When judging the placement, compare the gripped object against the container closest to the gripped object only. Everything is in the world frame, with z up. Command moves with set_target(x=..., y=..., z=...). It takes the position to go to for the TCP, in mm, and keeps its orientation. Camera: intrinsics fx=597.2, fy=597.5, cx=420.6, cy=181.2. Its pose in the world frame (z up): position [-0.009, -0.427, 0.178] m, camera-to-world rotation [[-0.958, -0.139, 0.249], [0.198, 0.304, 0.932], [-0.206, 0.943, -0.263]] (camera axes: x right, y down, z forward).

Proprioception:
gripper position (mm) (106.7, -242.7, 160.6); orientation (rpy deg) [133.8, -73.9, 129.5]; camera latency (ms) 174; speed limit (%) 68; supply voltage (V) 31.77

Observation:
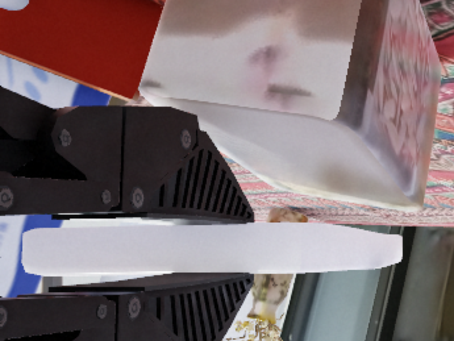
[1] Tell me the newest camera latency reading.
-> 174 ms
